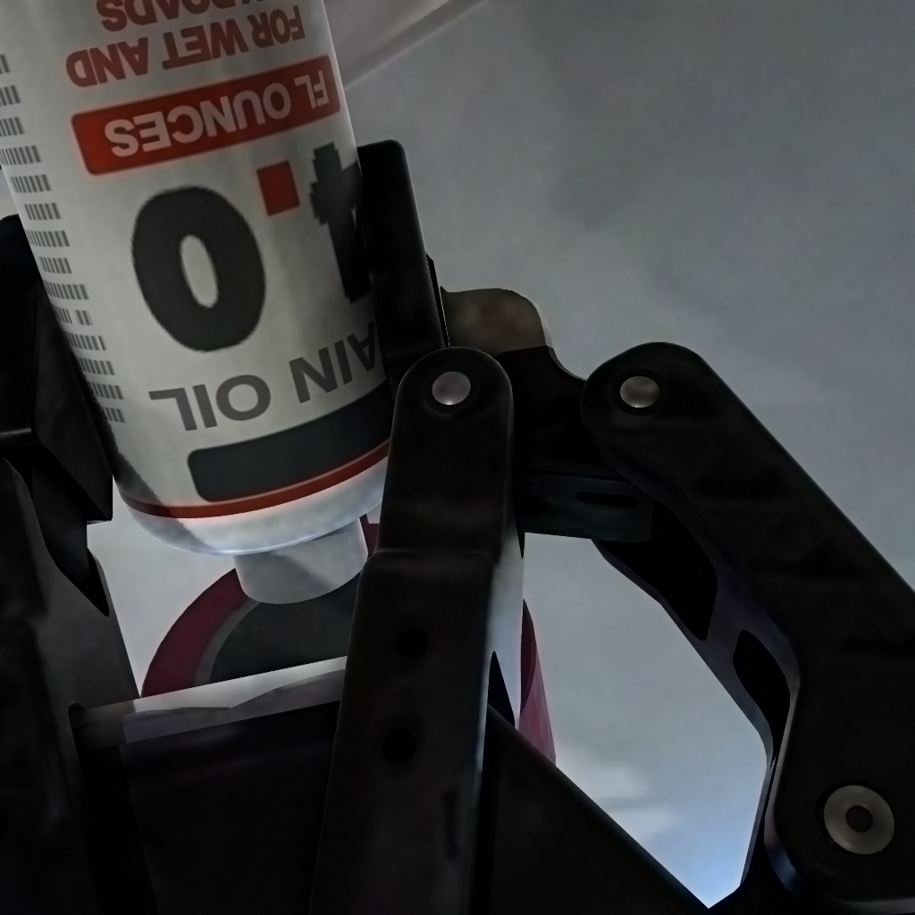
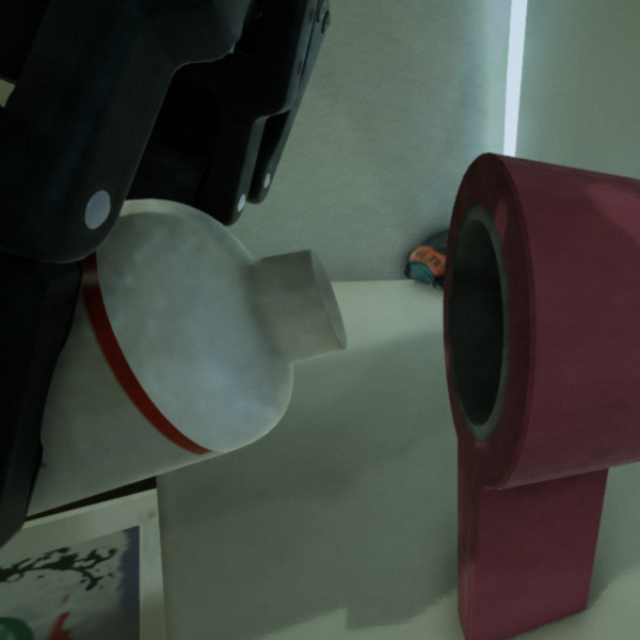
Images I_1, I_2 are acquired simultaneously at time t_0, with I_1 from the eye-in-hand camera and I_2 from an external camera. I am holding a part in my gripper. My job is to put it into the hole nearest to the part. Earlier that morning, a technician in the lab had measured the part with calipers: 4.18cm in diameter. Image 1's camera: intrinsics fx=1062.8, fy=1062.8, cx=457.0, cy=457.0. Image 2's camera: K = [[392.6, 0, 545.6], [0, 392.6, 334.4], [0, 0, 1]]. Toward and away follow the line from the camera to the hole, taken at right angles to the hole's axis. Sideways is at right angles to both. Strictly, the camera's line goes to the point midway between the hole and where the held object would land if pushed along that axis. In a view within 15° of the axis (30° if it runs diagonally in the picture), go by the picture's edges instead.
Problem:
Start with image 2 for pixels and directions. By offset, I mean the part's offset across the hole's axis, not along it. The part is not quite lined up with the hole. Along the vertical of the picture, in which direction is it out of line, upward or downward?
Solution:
Upward
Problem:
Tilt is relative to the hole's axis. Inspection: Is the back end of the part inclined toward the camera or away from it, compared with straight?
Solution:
The back end is inclined 4° away from the camera.
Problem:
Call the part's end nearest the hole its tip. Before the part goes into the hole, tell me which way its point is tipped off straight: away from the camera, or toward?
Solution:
Toward
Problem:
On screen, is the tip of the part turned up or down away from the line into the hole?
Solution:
up
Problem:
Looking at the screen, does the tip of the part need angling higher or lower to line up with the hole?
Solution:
Lower
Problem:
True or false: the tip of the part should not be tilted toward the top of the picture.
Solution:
True
